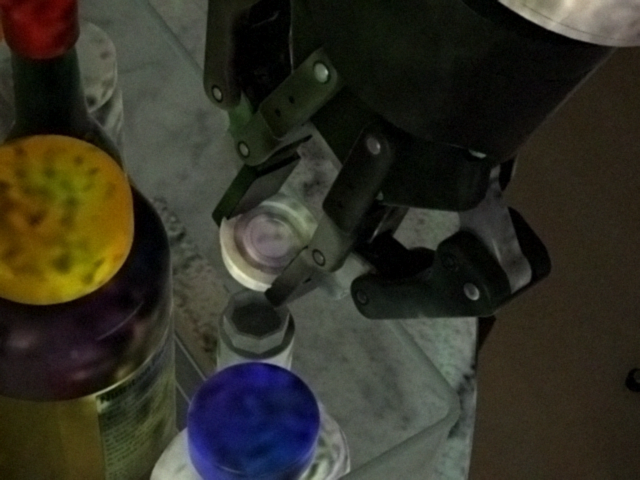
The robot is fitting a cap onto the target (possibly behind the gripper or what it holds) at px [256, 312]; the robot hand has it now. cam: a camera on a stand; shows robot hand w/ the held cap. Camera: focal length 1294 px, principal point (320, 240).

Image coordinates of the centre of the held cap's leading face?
(261, 253)
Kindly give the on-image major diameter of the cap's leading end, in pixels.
84 px
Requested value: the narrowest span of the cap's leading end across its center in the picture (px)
73 px
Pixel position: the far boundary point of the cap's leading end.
(266, 216)
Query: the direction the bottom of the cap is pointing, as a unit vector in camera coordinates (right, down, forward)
[-0.31, 0.41, 0.86]
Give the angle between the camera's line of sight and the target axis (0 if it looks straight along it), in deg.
33°
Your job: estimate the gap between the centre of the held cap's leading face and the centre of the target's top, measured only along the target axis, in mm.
35.6 mm
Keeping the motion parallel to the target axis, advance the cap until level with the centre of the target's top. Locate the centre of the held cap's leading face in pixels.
(257, 309)
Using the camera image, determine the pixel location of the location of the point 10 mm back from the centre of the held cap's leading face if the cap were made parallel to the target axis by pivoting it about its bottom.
(263, 236)
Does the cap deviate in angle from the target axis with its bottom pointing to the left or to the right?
left
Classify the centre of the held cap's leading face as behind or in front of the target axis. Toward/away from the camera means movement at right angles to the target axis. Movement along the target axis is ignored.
behind
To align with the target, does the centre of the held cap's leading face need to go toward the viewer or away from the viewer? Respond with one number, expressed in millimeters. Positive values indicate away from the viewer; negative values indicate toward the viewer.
-1.0
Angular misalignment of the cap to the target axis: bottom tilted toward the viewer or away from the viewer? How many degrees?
away, 10°
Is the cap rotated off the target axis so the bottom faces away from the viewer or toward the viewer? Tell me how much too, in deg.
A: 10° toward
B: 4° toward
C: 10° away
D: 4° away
C
